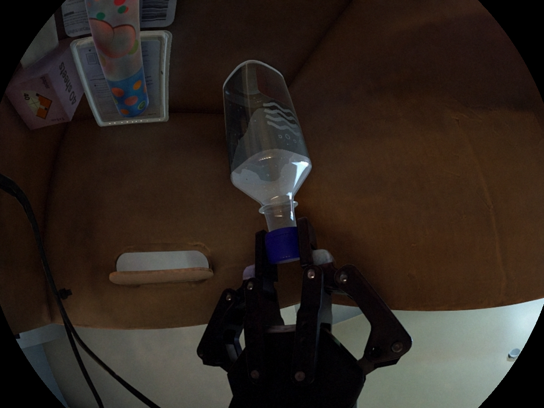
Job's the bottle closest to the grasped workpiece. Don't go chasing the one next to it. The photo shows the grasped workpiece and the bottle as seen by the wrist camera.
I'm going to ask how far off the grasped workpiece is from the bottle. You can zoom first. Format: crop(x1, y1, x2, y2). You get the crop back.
crop(230, 180, 330, 280)
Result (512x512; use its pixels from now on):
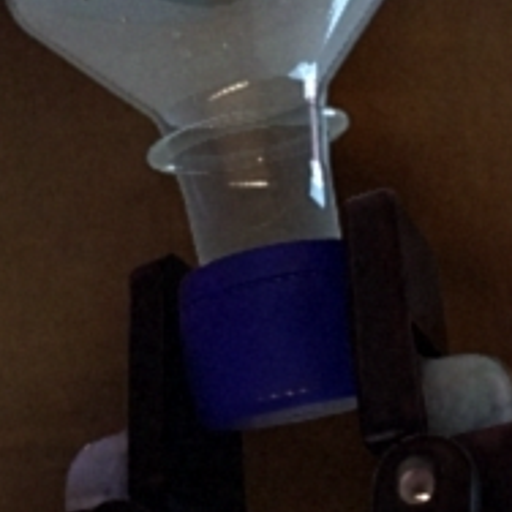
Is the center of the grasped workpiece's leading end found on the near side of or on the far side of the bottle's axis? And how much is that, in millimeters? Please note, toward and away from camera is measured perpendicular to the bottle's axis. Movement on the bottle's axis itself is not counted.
Hard to tell from this view: probably between 23.0 mm to the near side and 8.0 mm to the near side. I'd look again from closer, or from another side.
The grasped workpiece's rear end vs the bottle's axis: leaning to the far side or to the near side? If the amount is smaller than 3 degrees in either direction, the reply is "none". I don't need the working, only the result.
near side
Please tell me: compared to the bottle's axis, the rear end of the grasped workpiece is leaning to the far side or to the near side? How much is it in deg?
7 degrees to the near side
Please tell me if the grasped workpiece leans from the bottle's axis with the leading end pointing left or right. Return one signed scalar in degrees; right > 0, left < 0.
0
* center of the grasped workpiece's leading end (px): [274, 267]
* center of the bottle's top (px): [270, 252]
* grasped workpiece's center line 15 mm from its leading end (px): [293, 367]
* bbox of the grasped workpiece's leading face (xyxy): [177, 236, 369, 294]
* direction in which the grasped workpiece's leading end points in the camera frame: [-0.17, -0.91, 0.37]
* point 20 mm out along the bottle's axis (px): [294, 375]
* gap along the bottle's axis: 3.9 mm
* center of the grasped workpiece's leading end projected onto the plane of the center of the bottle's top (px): [268, 241]
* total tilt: 7 degrees
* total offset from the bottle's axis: 14.0 mm
